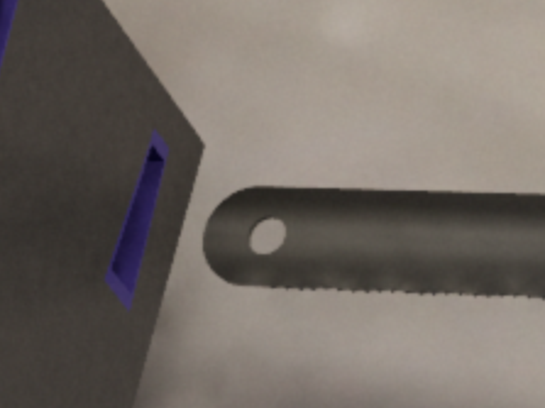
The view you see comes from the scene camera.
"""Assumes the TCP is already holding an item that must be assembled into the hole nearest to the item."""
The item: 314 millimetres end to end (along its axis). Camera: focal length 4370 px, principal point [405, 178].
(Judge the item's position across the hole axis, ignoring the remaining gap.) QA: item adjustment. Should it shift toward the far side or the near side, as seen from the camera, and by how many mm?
Near side, 7.2 mm
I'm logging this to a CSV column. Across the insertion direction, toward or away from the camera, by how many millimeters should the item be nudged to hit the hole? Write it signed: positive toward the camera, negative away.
7.2
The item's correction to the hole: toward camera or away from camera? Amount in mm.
Toward camera, 7.2 mm.
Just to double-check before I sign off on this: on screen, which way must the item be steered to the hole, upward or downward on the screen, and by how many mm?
Upward, 1.3 mm
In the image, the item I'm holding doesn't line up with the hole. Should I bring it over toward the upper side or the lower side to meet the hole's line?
upper
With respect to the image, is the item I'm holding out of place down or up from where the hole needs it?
down
